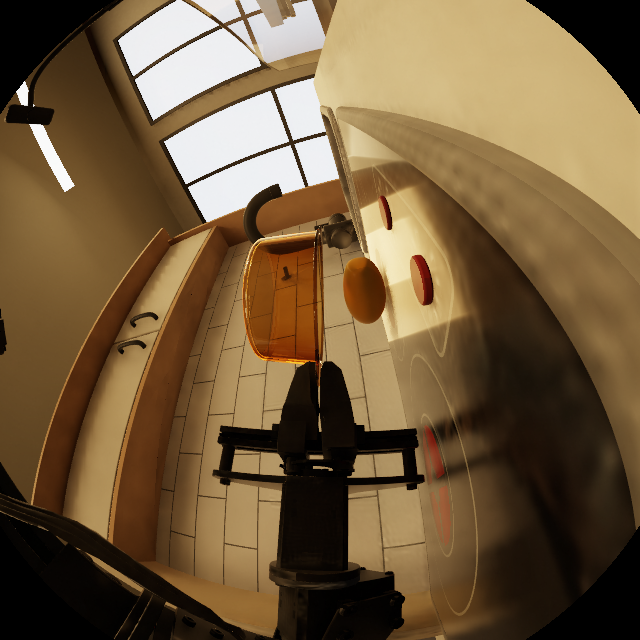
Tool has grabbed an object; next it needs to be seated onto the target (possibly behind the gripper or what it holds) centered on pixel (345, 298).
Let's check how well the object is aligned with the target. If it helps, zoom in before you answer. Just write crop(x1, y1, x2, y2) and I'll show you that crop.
crop(190, 160, 470, 440)
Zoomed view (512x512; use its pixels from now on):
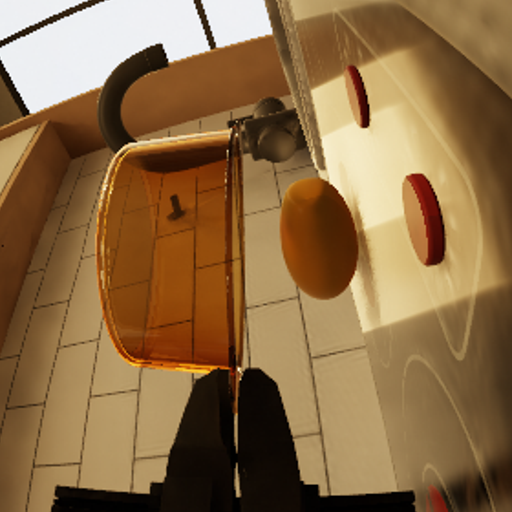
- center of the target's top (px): (283, 252)
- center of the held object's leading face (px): (240, 252)
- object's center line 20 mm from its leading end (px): (182, 253)
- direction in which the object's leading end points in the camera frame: [1.00, -0.01, -0.05]
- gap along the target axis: 14.2 mm
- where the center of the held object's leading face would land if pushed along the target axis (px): (281, 243)
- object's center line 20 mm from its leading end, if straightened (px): (184, 266)

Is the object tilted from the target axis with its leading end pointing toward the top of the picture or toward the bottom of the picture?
down

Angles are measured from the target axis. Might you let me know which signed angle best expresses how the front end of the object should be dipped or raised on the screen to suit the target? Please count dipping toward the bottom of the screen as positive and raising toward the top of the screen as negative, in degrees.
-12°

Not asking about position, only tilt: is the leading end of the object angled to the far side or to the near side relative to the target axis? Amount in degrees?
6 deg to the far side

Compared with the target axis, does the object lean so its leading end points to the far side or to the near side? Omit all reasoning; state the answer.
far side

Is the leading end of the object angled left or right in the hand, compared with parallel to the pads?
right

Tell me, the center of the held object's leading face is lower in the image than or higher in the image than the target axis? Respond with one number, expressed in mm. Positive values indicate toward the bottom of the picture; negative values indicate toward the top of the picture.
-3.2

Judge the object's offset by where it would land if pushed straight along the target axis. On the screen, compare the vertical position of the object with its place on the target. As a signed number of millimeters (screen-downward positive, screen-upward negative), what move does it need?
+3.2 mm
